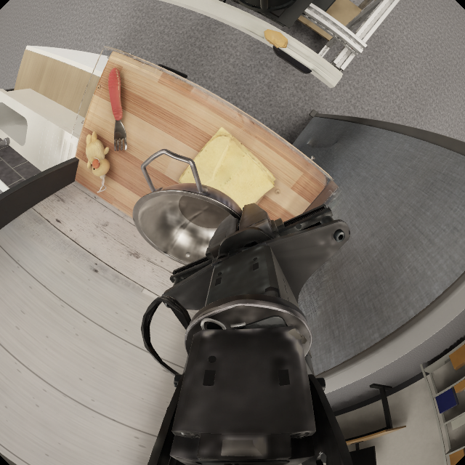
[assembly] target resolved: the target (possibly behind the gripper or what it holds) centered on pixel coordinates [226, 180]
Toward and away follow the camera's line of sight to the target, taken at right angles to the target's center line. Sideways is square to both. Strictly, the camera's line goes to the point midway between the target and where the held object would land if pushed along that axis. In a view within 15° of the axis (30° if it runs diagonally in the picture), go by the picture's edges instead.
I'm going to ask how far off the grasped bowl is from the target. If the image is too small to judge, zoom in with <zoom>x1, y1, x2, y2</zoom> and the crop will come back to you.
<zoom>100, 60, 340, 300</zoom>
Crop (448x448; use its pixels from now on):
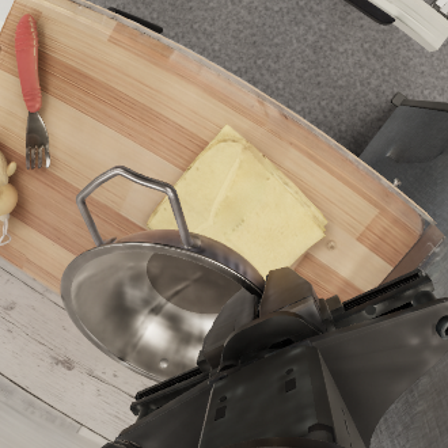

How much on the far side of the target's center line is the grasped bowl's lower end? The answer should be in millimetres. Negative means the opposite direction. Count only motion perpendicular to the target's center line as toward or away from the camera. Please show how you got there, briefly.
Leading end at (193, 279), target at (235, 224)
Gap along the axis ≈ 142.5 mm
Pushed straight in, it lands at (237, 200)
Its miss has a component of 21.8 px toward the camera
Scale that way ≈ 1.23 px/mm
Offset = 21.8 / 1.23 = 17.7 mm
=> -17.7

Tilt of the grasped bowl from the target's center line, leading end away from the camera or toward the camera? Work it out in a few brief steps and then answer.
Leading end at (193, 279)
30 mm back along its center line: (172, 332)
If it were straight, that would be at (175, 312)
The difference has a component of 22.3 px away from the camera
At about 2.05 px/mm, that's 22.3 / 2.05 = 10.9 mm
Its rear end leans asin(10.9 / 30) = 21° that way, so its leading end points toward the camera
=> Toward

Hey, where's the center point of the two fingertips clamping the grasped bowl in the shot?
(274, 297)

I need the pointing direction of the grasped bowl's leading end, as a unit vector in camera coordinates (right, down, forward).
[0.20, -0.78, 0.59]
